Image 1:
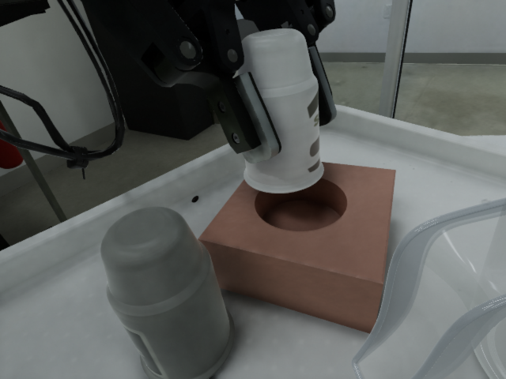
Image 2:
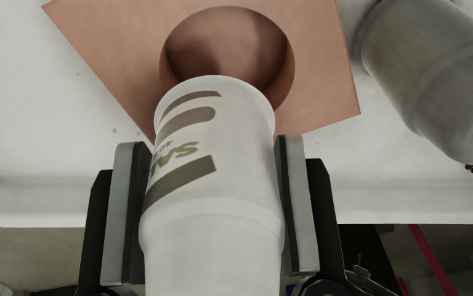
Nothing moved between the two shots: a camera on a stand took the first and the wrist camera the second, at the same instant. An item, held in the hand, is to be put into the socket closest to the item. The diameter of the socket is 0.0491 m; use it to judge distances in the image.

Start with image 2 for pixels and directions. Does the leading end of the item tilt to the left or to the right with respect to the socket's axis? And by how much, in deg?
0°

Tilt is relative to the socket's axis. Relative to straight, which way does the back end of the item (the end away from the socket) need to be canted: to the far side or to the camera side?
Camera side

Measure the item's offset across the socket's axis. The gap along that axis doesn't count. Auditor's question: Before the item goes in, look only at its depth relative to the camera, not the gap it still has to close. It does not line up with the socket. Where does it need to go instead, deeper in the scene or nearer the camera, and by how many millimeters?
Nearer the camera, 15.9 mm

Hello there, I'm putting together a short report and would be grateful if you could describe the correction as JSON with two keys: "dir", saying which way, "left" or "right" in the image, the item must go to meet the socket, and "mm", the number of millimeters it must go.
{"dir": "right", "mm": 4.7}

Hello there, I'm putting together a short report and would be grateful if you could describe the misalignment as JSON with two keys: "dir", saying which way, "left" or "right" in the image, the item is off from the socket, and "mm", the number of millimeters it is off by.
{"dir": "left", "mm": 4.7}
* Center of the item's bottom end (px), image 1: (283, 173)
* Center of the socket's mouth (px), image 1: (299, 200)
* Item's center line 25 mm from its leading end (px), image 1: (279, 132)
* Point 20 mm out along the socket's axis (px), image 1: (298, 168)
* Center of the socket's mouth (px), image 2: (227, 75)
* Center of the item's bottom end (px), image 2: (215, 124)
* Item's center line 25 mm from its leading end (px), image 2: (214, 174)
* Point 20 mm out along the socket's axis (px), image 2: (228, 106)
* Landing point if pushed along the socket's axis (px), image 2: (215, 111)
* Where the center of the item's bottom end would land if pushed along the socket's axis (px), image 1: (284, 185)

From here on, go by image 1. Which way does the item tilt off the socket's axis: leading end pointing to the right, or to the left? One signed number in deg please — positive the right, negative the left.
1

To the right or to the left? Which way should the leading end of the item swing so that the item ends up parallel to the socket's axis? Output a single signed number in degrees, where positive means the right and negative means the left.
-1

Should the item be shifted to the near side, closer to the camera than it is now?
Yes

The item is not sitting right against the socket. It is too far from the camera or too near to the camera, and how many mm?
Too far from the camera, by 14.4 mm.
